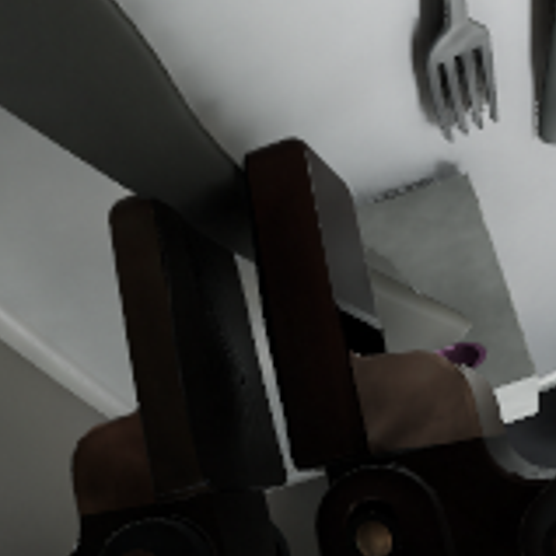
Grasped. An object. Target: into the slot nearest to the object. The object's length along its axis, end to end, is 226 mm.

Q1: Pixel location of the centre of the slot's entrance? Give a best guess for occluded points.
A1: (431,365)
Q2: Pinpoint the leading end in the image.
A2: (439,342)
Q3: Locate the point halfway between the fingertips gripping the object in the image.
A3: (225,193)
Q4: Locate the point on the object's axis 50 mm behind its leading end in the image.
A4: (375,300)
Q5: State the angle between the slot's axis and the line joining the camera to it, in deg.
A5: 18.0 degrees
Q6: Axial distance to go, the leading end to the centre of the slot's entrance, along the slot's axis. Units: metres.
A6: Can't tell exactly from this far: probably 0.000 to 0.012 m. A closer look would help.
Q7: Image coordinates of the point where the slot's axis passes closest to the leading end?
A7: (431,365)
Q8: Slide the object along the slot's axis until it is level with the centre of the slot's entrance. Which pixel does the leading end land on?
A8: (439,343)
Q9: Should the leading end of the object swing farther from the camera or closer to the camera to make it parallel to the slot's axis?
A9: closer
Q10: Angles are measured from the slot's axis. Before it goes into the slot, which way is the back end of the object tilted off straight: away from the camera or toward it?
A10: The back end is tilted 6.3° toward the camera.
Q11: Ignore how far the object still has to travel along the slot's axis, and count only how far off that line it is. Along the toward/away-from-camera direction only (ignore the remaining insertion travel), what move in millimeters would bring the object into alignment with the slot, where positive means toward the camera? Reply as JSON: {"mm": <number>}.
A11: {"mm": 5}
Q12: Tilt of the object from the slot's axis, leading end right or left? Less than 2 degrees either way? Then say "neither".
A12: right
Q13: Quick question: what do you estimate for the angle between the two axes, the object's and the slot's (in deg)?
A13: 12.0 degrees
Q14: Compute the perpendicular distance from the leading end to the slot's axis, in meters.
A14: 0.006 m
